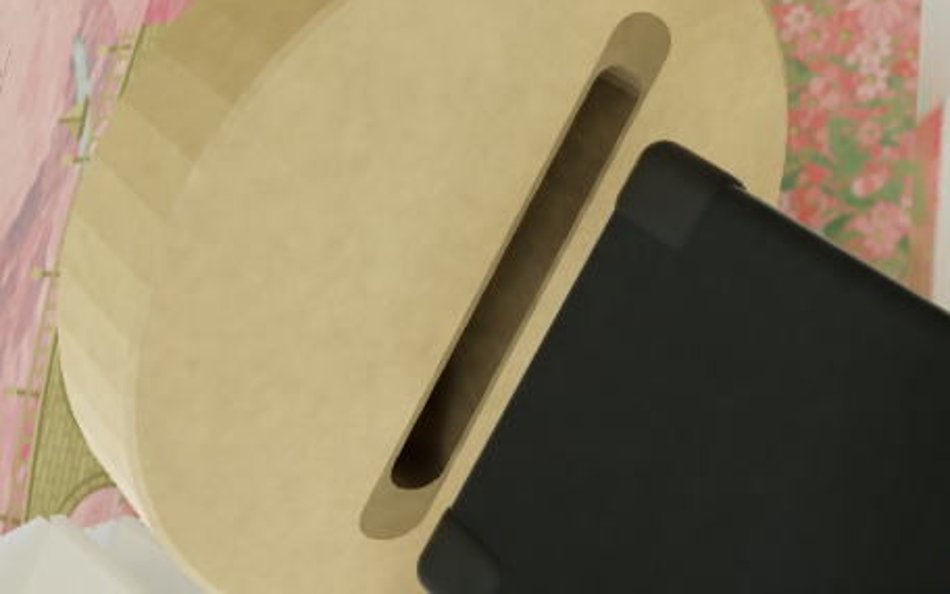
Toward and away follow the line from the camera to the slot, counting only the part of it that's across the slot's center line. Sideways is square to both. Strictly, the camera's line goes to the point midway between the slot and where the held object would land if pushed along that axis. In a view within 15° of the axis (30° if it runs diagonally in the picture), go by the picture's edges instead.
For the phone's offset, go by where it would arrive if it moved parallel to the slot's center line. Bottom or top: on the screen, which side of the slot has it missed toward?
bottom
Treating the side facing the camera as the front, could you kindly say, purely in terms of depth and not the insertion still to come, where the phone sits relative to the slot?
In front of it
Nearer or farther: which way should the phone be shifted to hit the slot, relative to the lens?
Farther
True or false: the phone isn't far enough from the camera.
True
